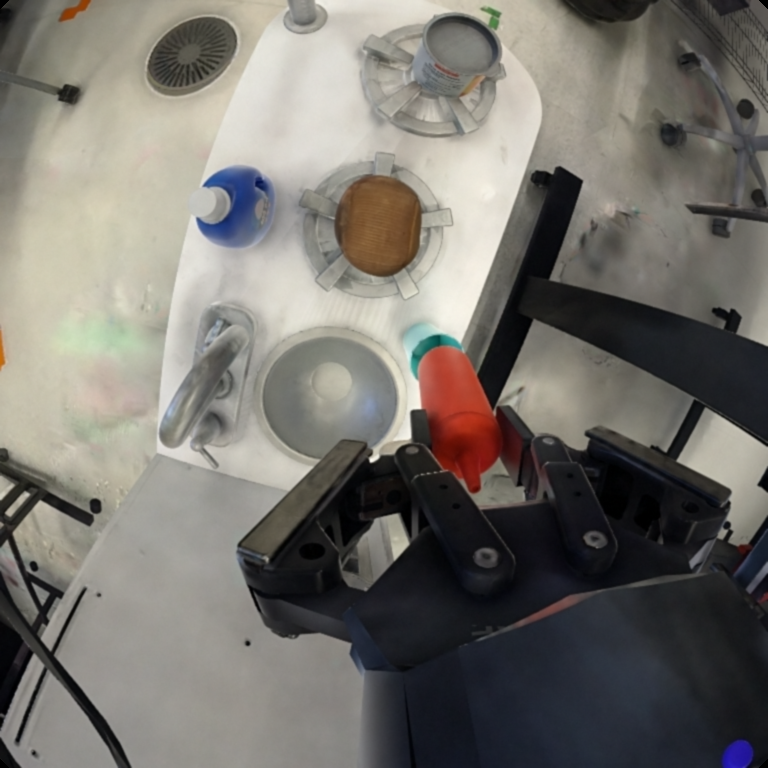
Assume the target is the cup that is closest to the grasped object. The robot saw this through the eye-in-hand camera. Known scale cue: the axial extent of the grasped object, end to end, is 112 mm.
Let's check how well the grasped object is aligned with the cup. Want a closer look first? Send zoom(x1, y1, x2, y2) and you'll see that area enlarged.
zoom(350, 260, 620, 530)
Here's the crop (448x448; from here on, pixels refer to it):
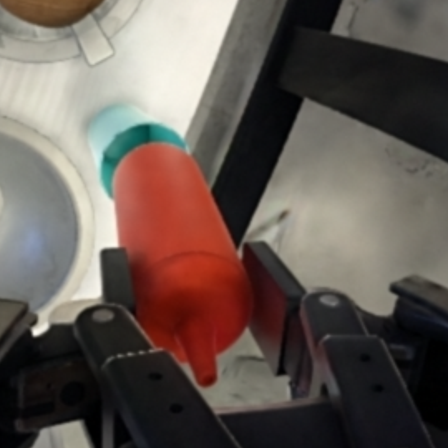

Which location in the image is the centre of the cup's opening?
[145, 168]

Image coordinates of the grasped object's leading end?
[156, 183]

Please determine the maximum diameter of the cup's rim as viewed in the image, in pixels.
91 px

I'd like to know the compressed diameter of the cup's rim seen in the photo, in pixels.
83 px

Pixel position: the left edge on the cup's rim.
[100, 169]

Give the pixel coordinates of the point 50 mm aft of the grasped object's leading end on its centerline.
[173, 246]

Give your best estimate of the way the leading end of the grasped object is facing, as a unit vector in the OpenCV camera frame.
[0.04, -0.43, 0.90]

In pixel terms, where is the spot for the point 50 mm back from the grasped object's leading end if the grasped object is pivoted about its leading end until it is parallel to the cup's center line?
[197, 237]

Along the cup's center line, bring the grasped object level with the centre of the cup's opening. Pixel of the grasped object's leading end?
[117, 132]

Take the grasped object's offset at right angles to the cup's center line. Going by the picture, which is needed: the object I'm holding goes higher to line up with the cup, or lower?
lower

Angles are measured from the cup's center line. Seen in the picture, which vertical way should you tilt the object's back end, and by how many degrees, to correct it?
Up, 4°

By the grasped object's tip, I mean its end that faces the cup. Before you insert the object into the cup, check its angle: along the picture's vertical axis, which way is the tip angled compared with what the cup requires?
Up

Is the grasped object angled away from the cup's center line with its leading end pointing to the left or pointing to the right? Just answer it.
right

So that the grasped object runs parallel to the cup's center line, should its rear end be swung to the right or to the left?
right
